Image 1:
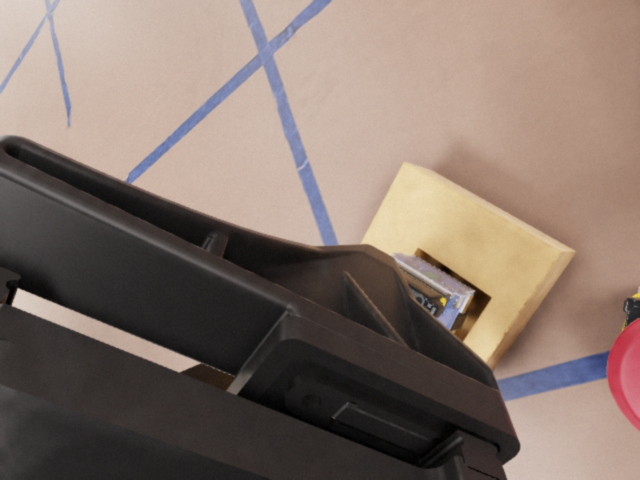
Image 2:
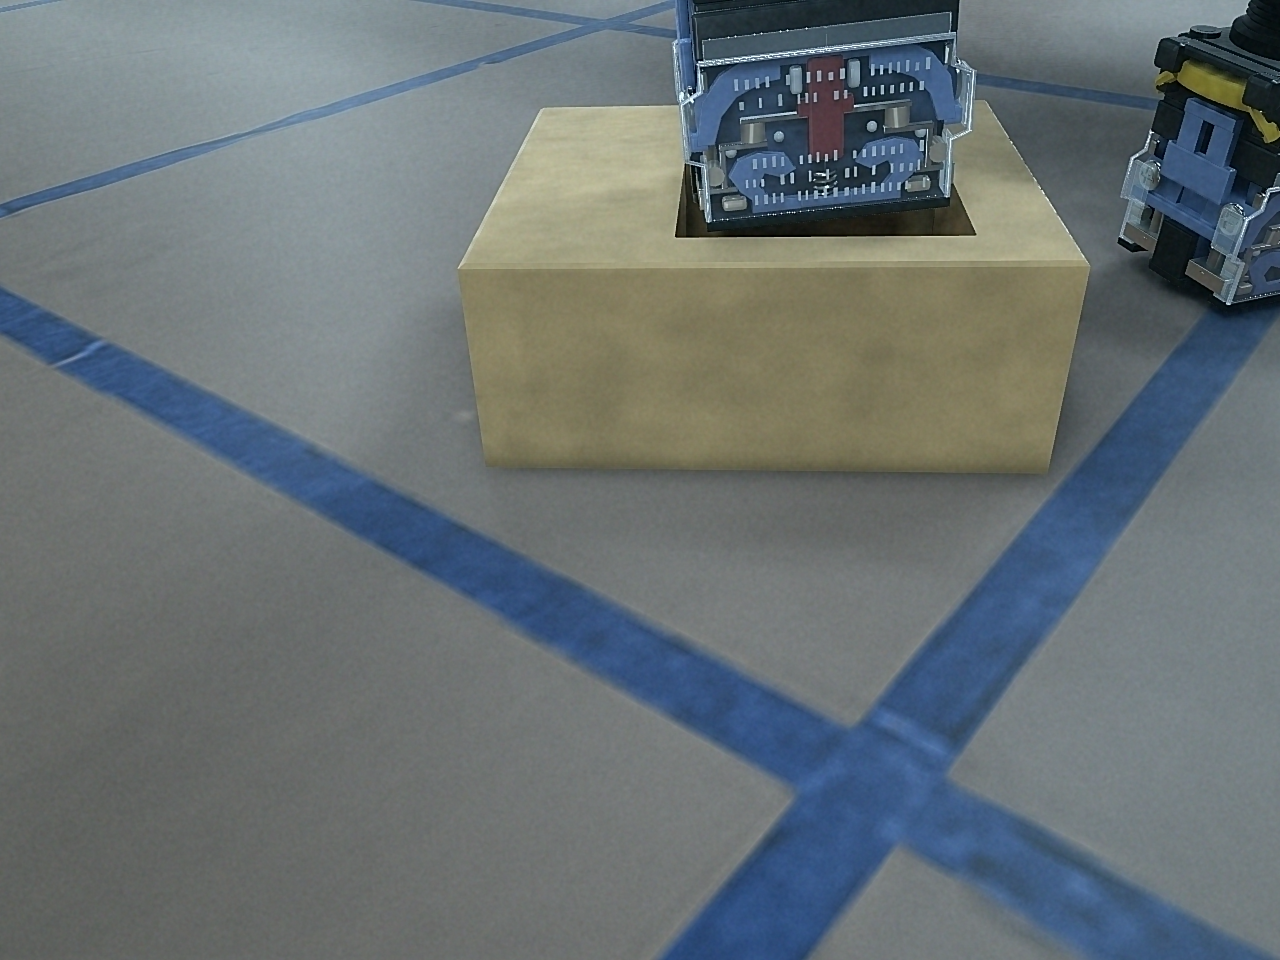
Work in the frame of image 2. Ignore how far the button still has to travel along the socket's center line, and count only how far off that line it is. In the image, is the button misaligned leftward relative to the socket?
Yes

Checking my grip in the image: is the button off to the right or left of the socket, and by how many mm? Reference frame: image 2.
Left, 0.7 mm

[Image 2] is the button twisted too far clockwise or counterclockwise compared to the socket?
counterclockwise

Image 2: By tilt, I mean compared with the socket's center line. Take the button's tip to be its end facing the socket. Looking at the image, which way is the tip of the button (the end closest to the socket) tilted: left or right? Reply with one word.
right

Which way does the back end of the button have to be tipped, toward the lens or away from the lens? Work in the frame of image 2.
Away from the lens

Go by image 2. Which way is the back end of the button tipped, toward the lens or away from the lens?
Toward the lens

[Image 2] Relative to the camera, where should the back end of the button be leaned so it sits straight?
Away from the camera
